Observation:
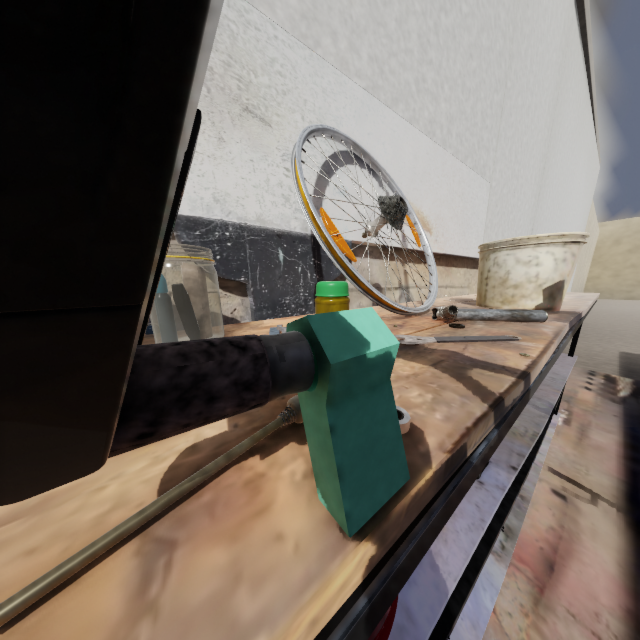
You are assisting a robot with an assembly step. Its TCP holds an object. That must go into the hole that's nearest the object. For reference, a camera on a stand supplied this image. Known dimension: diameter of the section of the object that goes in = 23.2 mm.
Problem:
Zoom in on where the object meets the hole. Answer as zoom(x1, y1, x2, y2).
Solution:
zoom(110, 200, 430, 520)
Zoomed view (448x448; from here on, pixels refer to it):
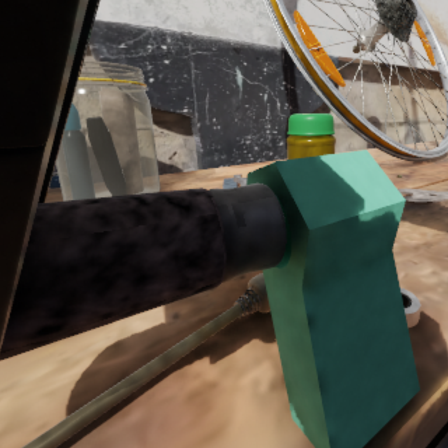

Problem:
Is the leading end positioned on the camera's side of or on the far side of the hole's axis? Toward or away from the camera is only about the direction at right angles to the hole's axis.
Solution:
Camera's side

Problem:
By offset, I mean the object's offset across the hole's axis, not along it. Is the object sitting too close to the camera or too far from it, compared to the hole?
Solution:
Too close

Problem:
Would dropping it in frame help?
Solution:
Yes

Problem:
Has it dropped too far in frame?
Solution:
No

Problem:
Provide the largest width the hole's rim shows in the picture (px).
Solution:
82

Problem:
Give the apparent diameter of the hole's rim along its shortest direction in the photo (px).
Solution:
34

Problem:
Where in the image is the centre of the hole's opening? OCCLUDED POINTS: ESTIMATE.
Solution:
(270, 227)

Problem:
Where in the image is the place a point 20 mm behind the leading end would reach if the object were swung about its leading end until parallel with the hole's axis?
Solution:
(190, 244)

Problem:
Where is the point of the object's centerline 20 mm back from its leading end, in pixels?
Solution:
(190, 240)

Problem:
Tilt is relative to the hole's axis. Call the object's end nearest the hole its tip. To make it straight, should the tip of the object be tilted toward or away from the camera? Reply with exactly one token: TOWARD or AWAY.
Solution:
TOWARD

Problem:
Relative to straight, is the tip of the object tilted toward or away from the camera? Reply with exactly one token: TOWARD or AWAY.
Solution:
AWAY

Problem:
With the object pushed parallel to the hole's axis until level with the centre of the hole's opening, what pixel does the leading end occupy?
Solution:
(278, 220)

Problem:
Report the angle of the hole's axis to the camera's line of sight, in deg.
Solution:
65.2
